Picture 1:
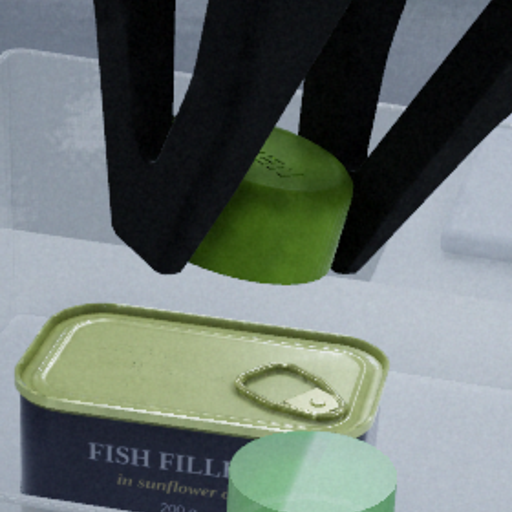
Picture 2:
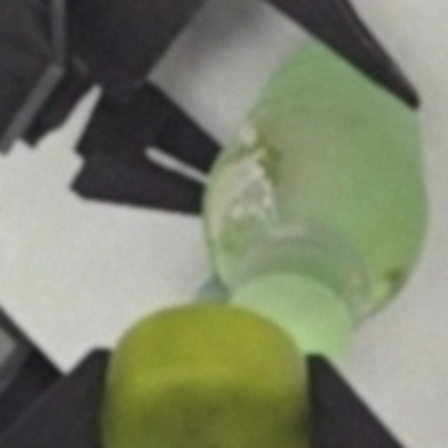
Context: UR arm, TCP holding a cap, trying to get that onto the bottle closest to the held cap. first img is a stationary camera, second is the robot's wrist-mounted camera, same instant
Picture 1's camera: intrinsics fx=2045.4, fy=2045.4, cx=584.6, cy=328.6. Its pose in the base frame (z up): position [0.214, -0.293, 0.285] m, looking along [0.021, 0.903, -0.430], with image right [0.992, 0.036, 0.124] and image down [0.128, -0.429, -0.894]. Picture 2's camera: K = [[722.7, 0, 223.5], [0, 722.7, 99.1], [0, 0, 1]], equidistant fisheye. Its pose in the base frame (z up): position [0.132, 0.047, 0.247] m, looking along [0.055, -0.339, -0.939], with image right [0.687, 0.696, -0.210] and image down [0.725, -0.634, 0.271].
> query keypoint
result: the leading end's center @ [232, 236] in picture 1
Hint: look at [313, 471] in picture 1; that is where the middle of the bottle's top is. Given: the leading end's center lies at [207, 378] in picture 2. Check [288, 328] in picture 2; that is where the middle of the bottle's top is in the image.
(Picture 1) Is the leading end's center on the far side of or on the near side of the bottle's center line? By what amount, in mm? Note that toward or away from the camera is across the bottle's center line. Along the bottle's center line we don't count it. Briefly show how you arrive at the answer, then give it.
Picture 1: leading end at [232, 236], bottle at [313, 471]
Picture 2: leading end at [207, 378], bottle at [288, 328]
Let g be the gap along the axis, d the offset away from picture 1's camera, and s the offset to the right in picture 1
s ≈ -14.4 mm
In picture 1 it looks 33.7 mm out along the axis: 0.86 g + 0.5 d + 0.01 s = 33.7
In picture 2 it looks 10.5 mm out along the axis: 0.57 g - 0.72 d + 0.39 s = 10.5
Solving: g = 35.9 mm, d = 6.0 mm
Answer: Far side, 6.0 mm

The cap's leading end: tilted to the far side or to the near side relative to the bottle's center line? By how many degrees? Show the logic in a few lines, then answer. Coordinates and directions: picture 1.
If it were straight, the cap would be seen about 66° from end-on
It's seen about 68° from end-on
Its back end leans 68 - 66 = 2° to the far side, so its leading end points to the near side
Answer: Near side, 2°

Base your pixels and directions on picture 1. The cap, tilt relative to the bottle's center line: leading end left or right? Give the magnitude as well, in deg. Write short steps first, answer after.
Leading end at [232, 236]
10 mm back along its center line: [250, 175]
If it were straight, that would be at [235, 173]
The difference has a component of 15.3 px right
At about 6.98 px/mm, that's 15.3 / 6.98 = 2.2 mm
Its back end leans asin(2.2 / 10) = 13° that way, so its leading end points left
Answer: Left, 13°

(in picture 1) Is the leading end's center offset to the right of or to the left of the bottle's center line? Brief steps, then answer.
Leading end at [232, 236], bottle at [313, 471]
Gap along the axis ≈ 35.8 mm
Pushed straight on, it lands at [220, 447]
Its miss has a component of 94.7 px left
Scale that way ≈ 6.56 px/mm
Offset = 94.7 / 6.56 = 14.4 mm
Answer: Left

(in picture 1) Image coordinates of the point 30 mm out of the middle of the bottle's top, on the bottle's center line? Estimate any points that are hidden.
[327, 295]

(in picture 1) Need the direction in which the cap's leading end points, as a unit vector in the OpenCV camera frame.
[-0.33, 0.87, 0.36]

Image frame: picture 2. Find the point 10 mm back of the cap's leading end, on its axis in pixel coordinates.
[205, 426]

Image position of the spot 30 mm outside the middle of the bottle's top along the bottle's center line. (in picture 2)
[263, 425]

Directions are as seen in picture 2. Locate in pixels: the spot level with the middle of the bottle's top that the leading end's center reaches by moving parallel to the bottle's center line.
[250, 267]

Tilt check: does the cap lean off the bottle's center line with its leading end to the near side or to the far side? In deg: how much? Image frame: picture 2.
Near side, 4°
